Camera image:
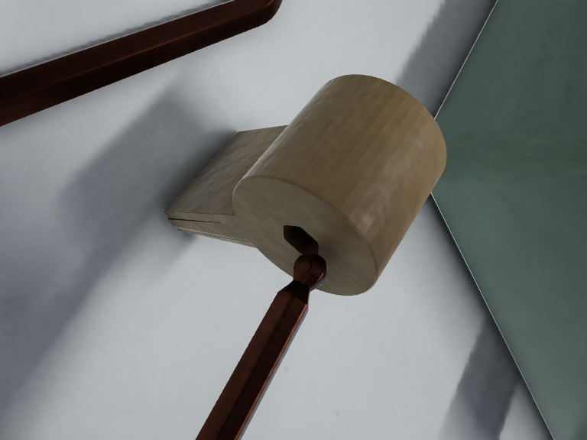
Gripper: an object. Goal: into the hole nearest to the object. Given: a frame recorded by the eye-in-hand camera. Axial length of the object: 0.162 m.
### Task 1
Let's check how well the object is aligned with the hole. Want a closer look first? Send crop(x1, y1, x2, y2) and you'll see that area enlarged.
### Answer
crop(240, 200, 420, 380)
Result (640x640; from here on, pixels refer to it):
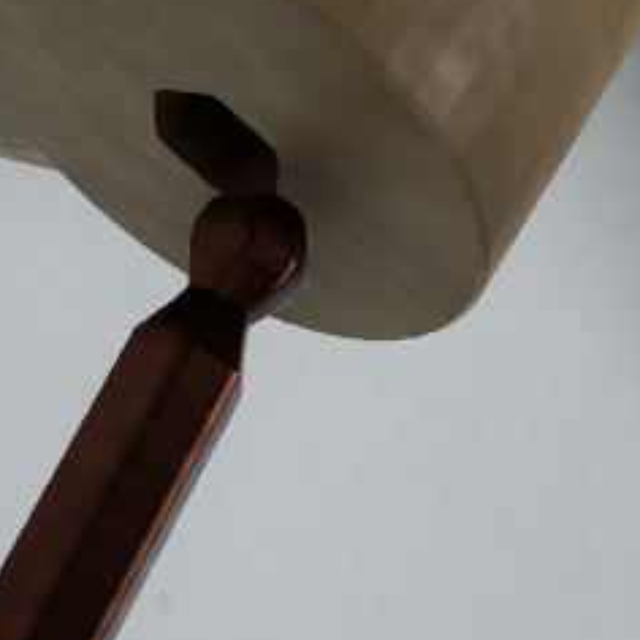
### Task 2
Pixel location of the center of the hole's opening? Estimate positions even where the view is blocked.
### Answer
(215, 144)
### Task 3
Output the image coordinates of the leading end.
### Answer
(273, 205)
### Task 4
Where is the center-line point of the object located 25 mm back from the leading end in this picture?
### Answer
(99, 524)
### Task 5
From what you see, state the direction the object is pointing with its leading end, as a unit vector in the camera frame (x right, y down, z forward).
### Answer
[0.46, -0.78, 0.42]
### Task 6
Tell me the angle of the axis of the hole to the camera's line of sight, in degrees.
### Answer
62°
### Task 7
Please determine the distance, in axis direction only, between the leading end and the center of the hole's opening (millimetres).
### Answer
3 mm
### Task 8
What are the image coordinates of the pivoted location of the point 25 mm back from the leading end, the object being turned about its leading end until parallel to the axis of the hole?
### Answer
(72, 495)
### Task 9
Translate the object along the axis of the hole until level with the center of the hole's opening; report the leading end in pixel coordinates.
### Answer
(292, 178)
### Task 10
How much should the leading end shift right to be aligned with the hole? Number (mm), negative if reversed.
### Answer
-6
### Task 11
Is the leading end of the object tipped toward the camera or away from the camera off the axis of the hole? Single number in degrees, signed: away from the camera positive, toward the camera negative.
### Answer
-5
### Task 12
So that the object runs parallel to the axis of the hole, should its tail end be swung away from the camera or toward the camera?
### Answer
Toward
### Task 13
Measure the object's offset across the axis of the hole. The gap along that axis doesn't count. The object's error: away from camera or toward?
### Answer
Toward the camera.
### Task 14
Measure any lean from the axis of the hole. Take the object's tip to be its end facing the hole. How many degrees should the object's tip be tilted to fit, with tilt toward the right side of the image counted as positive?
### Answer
6°
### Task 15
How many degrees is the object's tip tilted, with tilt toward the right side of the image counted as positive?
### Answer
-6°
